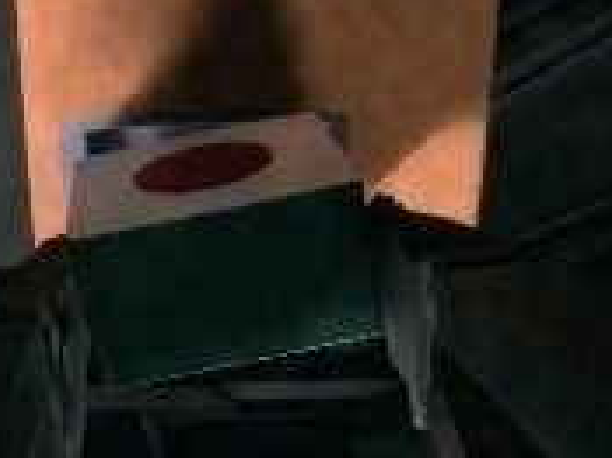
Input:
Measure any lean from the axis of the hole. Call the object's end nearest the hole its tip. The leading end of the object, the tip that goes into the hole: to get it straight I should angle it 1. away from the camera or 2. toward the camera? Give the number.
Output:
2

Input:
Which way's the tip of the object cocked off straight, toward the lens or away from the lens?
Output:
Away

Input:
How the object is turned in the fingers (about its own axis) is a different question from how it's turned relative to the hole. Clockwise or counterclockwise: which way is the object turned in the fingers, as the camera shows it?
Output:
counterclockwise

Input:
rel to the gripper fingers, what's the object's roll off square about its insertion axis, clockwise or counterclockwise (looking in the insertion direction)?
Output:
counterclockwise

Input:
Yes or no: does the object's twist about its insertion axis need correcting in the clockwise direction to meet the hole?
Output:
Yes
